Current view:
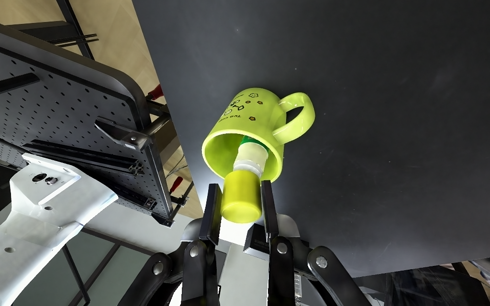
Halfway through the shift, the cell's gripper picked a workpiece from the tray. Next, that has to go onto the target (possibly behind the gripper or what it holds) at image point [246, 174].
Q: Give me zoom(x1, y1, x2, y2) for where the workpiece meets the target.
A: zoom(210, 130, 310, 230)
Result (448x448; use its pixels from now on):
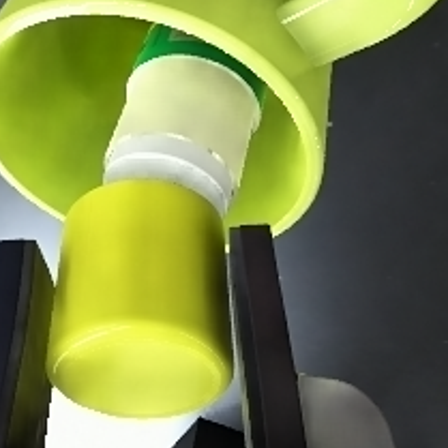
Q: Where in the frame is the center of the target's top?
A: (163, 199)
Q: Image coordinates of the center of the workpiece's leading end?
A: (143, 232)
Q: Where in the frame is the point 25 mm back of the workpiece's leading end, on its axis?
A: (140, 354)
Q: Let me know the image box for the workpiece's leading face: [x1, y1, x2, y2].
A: [63, 178, 223, 279]
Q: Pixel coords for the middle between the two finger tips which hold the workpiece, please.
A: (140, 260)
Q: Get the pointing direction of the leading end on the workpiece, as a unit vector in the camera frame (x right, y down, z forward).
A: [0.01, -0.65, 0.76]
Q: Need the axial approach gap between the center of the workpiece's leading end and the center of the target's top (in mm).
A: 5 mm
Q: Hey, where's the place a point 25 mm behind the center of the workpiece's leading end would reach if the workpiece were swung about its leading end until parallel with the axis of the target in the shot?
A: (104, 355)
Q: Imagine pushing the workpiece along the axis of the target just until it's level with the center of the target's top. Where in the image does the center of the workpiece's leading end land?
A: (150, 211)
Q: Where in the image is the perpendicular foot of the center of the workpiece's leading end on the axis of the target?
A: (156, 220)
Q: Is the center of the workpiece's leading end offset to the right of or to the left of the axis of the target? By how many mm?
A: Left, 2 mm
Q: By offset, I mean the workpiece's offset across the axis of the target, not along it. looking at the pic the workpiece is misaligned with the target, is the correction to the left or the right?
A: to the right
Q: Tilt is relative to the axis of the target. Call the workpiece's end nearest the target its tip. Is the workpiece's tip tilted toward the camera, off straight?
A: No.
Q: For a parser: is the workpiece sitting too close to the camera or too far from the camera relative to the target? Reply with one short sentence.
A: It is too far from the camera.
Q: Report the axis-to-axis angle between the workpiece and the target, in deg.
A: 15°
